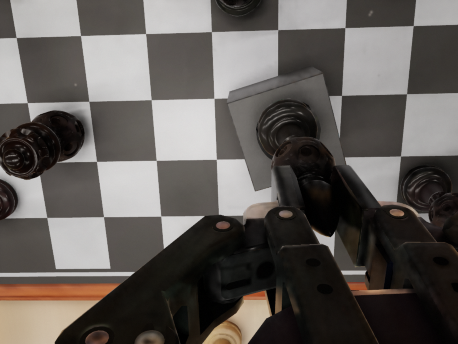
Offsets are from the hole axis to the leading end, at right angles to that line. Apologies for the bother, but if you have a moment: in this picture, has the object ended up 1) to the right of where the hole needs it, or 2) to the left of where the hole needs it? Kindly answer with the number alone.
2
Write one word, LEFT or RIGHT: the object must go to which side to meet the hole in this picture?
RIGHT
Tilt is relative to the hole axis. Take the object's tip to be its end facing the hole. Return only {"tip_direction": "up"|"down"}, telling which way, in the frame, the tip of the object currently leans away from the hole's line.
{"tip_direction": "up"}
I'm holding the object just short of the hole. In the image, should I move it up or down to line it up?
down
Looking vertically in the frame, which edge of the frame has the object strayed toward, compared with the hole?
The top edge
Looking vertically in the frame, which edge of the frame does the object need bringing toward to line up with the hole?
The bottom edge
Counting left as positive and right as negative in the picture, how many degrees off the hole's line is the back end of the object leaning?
-4.5°
